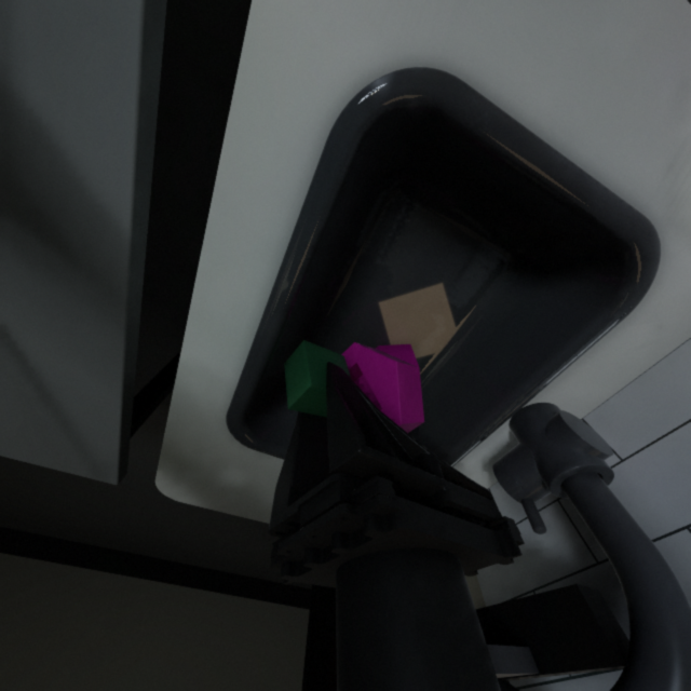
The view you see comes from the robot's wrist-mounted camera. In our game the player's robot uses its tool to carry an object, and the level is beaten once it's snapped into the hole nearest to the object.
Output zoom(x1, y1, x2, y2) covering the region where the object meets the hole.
zoom(230, 300, 390, 460)
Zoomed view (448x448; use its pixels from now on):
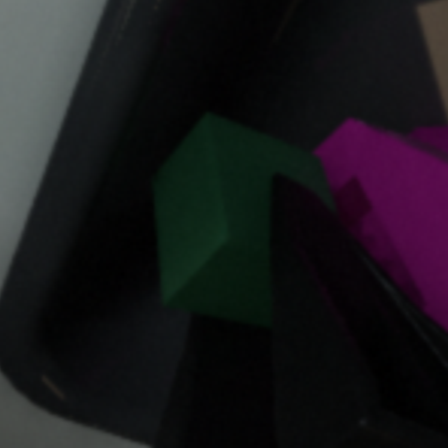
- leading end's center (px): [306, 241]
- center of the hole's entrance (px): [352, 266]
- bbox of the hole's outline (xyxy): [289, 174, 427, 363]
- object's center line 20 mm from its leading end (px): [242, 222]
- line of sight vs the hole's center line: 37 degrees
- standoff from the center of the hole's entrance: 0.68 cm
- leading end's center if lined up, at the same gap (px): [336, 265]
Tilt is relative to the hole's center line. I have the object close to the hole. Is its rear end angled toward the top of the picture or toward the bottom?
Top
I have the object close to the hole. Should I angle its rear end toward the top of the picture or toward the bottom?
Bottom
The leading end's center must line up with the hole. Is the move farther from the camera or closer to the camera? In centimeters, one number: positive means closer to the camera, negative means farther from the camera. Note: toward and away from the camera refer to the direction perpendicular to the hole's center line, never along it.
+1.05
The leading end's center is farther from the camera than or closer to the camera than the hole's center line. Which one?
farther
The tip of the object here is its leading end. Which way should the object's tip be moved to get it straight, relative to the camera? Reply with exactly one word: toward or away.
away
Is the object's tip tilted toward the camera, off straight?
Yes.
